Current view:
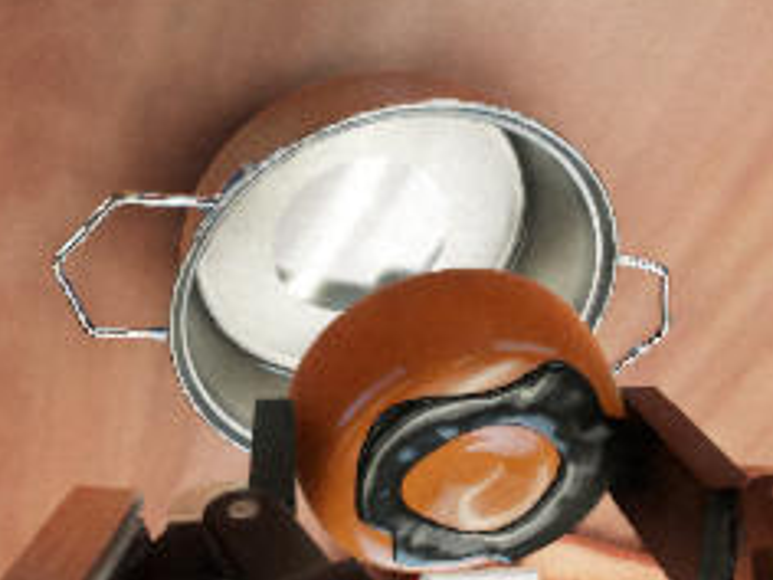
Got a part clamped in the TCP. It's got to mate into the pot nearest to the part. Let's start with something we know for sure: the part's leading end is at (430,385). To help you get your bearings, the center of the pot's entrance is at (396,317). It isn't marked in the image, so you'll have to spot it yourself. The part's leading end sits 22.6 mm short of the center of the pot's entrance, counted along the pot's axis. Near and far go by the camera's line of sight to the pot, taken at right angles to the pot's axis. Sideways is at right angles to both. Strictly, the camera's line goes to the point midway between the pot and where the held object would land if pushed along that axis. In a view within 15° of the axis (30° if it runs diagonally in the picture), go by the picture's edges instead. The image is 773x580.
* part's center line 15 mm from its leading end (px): (455,438)
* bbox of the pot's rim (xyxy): [174, 108, 610, 470]
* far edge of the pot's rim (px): (458,449)
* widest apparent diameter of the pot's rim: 455 px
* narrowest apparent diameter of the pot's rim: 340 px
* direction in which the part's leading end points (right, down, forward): [-0.15, -0.60, 0.79]
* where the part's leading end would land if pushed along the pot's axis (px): (397,316)
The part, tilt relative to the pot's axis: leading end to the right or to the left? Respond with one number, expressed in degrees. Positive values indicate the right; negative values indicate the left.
0.0
